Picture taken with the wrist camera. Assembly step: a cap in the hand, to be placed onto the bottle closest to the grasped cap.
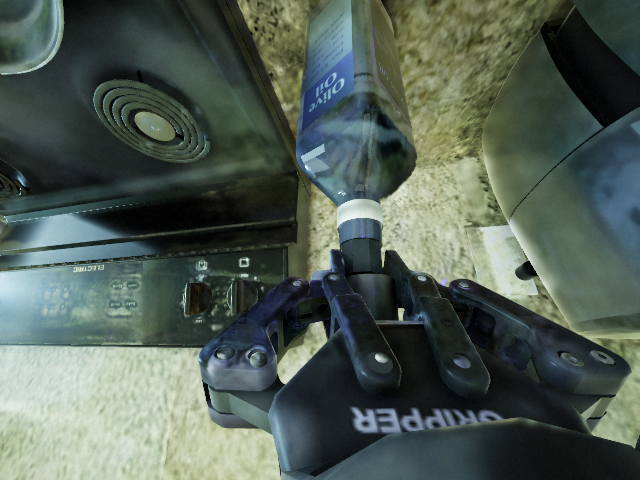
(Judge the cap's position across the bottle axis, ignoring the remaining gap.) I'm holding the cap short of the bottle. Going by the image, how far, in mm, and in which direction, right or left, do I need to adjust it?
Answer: 3.1 mm, left
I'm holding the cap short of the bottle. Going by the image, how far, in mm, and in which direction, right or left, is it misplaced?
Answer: 3.1 mm, right
